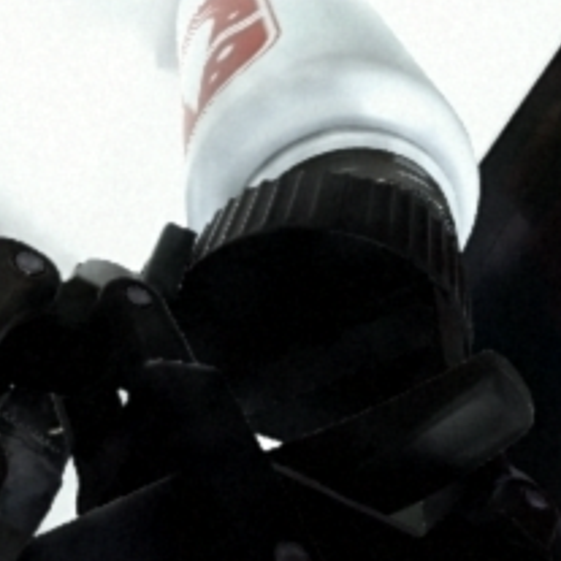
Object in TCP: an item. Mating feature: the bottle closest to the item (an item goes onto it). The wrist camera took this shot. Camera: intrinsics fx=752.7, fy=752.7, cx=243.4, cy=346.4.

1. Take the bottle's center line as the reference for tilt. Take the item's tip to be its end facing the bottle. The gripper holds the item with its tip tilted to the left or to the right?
The tip is tilted to the right.

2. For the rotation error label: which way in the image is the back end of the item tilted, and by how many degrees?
Left, 16.2°

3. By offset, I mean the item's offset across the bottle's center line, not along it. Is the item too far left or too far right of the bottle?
left

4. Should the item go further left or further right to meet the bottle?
right

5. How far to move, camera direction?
9.4 mm away from the camera.

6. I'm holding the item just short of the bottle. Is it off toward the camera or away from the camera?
It's off toward the camera.
